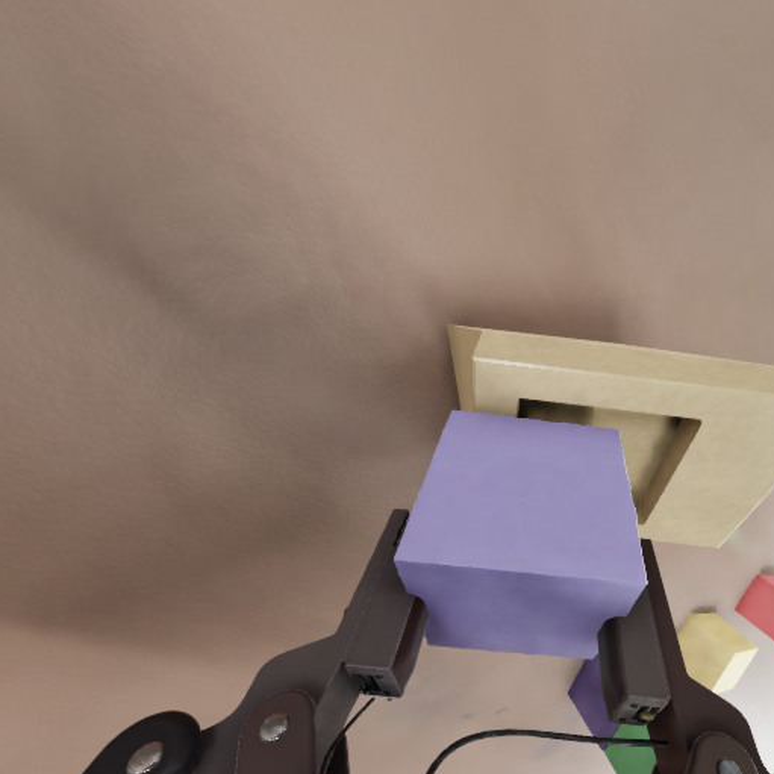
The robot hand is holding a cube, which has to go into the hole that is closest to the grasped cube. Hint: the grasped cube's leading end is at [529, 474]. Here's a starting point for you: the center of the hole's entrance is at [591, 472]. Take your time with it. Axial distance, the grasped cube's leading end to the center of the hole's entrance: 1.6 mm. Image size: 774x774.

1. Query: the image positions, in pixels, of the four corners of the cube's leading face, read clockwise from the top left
[451, 407], [621, 427], [586, 523], [460, 508]
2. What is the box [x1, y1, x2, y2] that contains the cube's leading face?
[451, 407, 621, 523]
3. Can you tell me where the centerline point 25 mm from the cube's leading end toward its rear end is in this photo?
[524, 524]
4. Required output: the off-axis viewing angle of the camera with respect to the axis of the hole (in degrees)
46
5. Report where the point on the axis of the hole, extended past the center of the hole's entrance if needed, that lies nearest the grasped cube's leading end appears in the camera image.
[591, 474]
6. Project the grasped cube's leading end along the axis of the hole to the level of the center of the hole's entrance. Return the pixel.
[529, 471]
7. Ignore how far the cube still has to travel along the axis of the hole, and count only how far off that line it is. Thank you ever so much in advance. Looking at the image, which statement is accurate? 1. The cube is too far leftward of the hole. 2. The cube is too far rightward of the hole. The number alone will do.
1
